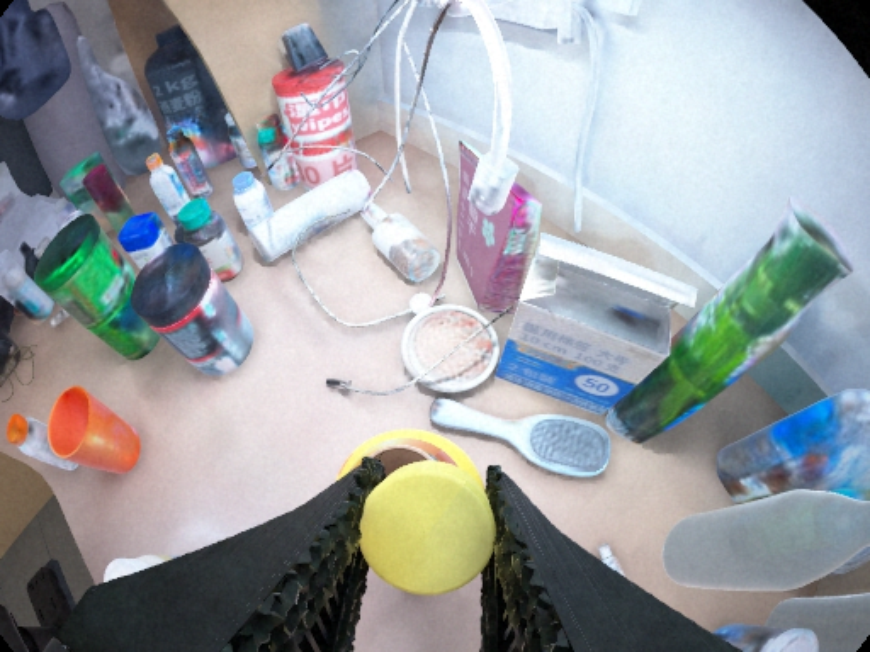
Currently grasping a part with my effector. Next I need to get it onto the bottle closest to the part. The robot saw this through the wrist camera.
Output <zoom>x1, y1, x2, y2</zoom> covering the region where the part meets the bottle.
<zoom>300, 400, 530, 630</zoom>
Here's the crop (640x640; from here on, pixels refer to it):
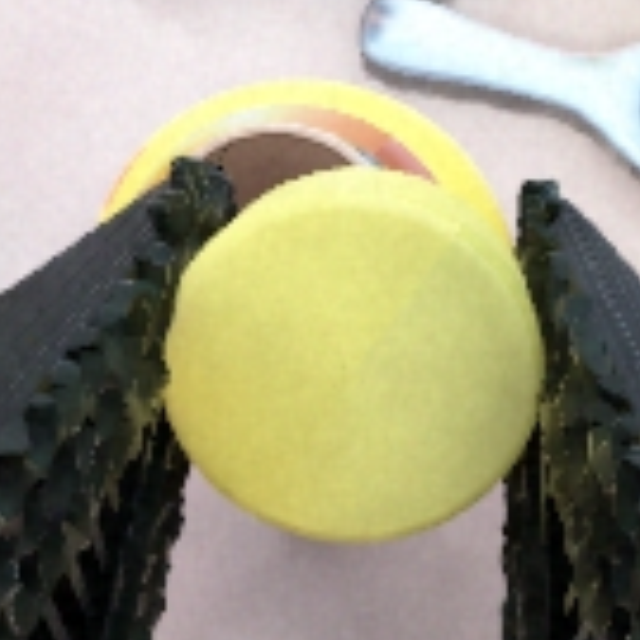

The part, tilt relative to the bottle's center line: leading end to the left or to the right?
right

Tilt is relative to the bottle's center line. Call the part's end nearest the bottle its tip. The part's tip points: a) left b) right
b

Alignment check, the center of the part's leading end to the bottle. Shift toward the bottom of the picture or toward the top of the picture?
up

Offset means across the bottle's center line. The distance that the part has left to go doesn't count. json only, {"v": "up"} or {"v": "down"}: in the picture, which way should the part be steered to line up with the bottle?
{"v": "up"}

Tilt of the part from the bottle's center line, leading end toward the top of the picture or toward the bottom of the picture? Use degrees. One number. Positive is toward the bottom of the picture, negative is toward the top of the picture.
-15

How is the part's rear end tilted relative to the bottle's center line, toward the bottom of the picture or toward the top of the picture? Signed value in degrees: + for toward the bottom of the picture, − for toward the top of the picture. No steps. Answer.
15

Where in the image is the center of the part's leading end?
[362, 329]

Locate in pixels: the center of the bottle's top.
[272, 239]

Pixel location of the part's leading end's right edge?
[532, 328]

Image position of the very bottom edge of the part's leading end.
[365, 480]

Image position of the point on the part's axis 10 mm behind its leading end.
[353, 356]

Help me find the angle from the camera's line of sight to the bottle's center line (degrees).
8

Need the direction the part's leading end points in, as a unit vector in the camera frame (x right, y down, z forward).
[0.06, 0.29, 0.96]

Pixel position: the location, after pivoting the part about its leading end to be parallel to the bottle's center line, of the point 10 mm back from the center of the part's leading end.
[362, 325]

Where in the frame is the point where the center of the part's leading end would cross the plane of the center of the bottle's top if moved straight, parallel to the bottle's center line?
[361, 333]
